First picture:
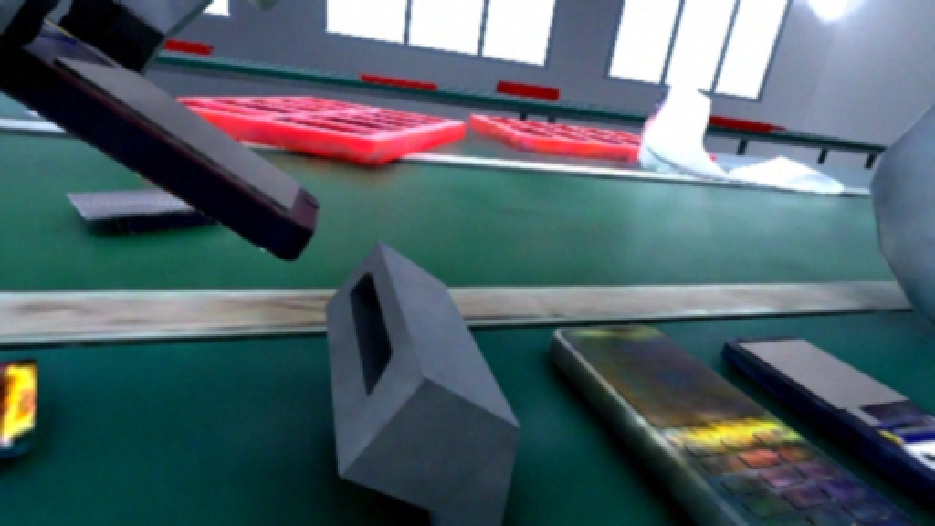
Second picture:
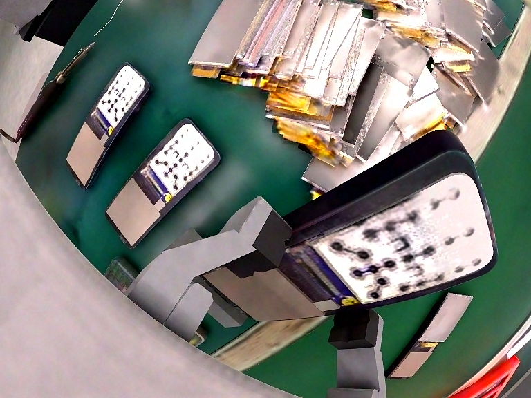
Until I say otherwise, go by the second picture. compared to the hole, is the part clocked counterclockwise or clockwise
counterclockwise
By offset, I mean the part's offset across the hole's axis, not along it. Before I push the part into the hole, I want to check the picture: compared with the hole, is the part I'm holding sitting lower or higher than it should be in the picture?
lower
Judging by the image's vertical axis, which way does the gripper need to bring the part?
Up
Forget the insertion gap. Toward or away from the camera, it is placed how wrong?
Too much toward the camera
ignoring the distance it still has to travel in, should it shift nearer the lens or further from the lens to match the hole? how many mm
further from the lens, 7.6 mm
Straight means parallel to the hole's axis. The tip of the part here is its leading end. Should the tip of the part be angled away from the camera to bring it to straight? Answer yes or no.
yes
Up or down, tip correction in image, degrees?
Down 6°
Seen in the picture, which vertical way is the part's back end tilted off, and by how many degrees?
Down, 6°
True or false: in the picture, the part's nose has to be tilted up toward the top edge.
False
